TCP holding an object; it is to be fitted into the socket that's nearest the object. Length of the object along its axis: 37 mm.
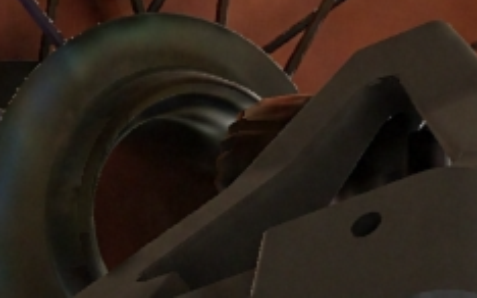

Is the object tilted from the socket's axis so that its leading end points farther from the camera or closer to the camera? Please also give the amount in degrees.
16 deg closer

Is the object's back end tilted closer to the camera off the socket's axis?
no

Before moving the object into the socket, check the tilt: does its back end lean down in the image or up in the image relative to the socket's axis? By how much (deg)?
0 deg

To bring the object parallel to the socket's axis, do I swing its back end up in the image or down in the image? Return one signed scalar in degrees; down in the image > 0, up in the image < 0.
0

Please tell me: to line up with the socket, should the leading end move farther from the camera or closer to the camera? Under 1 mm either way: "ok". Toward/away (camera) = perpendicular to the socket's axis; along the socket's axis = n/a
closer

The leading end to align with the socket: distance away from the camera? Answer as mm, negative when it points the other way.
-7.3

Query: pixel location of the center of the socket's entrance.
[204, 208]

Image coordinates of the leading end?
[263, 182]

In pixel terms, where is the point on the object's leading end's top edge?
[257, 103]

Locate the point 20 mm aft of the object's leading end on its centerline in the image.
[374, 169]

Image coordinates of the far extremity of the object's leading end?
[313, 177]

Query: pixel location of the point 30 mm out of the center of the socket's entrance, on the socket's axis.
[326, 196]

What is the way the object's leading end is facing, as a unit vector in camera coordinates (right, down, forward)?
[-0.83, 0.19, 0.52]

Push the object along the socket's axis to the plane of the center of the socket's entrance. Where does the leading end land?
[245, 184]

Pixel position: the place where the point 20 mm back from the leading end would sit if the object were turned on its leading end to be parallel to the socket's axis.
[346, 173]
